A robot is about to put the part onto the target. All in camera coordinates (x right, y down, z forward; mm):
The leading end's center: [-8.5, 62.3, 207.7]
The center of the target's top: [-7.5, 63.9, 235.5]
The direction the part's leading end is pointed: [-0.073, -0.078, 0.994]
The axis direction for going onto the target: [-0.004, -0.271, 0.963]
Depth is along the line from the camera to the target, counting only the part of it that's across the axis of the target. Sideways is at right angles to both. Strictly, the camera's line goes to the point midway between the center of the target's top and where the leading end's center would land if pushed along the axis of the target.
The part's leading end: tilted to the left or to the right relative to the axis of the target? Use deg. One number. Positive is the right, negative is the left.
-3

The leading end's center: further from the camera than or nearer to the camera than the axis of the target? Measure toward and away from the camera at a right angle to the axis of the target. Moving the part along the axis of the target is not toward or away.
Nearer

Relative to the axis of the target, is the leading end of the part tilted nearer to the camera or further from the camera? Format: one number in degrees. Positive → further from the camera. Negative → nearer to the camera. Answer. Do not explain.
11

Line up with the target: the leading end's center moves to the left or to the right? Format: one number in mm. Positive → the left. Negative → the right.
-1.6
